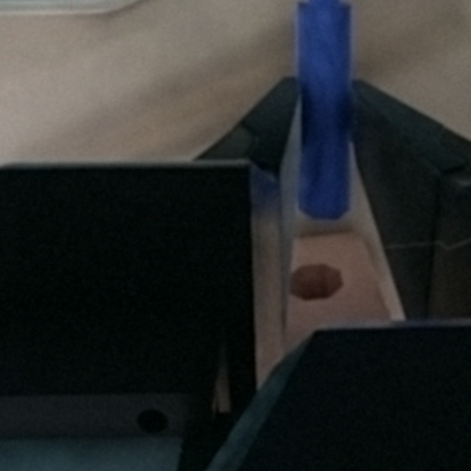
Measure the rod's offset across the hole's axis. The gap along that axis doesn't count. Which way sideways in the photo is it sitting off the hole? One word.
right
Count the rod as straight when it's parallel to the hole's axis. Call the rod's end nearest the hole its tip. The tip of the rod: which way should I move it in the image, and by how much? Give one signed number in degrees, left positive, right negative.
-7°
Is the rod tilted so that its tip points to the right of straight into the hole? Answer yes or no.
no
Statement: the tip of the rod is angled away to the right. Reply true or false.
false
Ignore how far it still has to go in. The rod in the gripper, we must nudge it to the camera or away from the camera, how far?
Away from the camera, 4.0 mm.
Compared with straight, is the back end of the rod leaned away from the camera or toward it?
Toward the camera
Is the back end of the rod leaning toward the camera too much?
Yes
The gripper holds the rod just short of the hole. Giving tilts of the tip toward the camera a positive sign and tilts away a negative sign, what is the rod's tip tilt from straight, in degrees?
-11°
